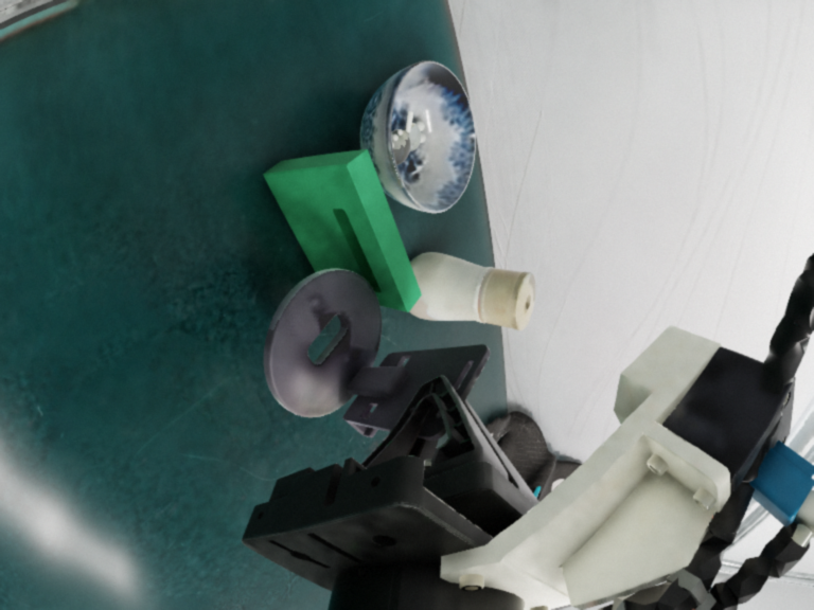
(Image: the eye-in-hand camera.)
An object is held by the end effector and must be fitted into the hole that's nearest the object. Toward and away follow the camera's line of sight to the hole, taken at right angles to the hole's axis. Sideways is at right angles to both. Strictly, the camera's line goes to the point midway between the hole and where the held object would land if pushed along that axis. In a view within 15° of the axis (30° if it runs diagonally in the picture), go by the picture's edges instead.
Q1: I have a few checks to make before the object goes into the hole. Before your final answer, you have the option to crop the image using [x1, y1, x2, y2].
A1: [180, 130, 480, 430]
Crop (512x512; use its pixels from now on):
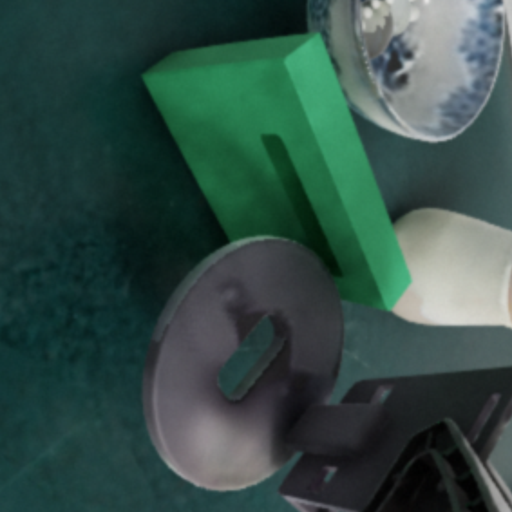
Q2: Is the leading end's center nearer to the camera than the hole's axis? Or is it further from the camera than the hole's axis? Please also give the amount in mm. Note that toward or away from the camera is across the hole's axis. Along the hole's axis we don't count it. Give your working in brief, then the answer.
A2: Leading end at (328, 277), hole at (304, 210)
Gap along the axis ≈ 3.9 mm
Pushed straight in, it lands at (334, 270)
Its miss has a component of 24.5 px further from the camera
Scale that way ≈ 1.48 px/mm
Offset = 24.5 / 1.48 = 16.6 mm
Final answer: further, 16.6 mm
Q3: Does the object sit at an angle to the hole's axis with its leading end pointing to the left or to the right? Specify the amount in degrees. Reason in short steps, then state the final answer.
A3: Leading end at (328, 277)
50 mm back along its center line: (244, 380)
If it were straight, that would be at (244, 379)
The difference has a component of 1.1 px to the right
At about 3.04 px/mm, that's 1.1 / 3.04 = 0.4 mm
Its back end leans asin(0.4 / 50) = 0° that way
Final answer: 0°
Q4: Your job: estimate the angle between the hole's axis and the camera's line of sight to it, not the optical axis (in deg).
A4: 57°
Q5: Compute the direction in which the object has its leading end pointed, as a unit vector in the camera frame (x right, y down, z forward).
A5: [0.51, -0.69, 0.51]
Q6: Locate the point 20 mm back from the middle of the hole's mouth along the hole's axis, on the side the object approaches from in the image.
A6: (268, 248)
